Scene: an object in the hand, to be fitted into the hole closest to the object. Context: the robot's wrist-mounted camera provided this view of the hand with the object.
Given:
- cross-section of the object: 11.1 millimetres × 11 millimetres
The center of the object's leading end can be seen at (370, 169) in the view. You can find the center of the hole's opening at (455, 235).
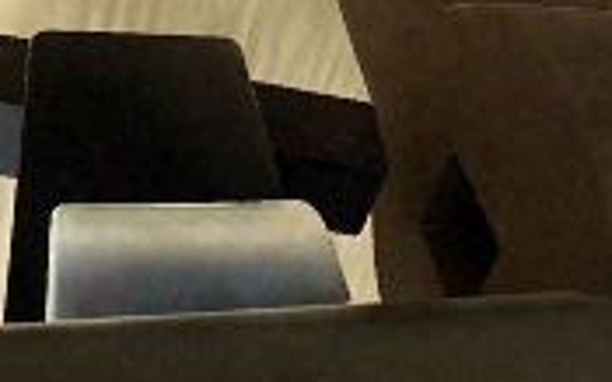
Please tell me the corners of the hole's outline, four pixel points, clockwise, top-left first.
(453, 147), (502, 249), (458, 327), (418, 224)
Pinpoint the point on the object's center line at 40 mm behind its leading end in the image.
(10, 106)
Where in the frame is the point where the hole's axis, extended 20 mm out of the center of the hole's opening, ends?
(257, 234)
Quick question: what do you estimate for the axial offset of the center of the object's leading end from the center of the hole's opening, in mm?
5.2 mm
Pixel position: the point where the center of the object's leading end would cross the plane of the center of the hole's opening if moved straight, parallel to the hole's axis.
(413, 170)
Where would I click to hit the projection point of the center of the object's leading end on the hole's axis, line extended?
(406, 235)
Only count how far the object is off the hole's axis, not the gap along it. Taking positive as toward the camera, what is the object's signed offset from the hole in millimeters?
-9.0 mm
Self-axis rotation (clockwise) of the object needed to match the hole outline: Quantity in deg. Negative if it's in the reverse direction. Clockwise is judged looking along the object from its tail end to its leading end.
1
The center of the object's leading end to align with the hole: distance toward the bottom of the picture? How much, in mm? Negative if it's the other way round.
6.5
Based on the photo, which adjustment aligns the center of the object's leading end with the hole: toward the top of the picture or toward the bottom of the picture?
down
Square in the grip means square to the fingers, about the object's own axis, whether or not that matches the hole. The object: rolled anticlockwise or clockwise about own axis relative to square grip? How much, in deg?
anticlockwise, 2°
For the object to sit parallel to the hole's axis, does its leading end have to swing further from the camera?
yes
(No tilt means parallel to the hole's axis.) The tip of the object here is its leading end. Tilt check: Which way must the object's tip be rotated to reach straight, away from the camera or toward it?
The tip must be rotated 4° away from the camera.
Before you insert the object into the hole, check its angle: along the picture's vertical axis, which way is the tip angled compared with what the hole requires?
Down
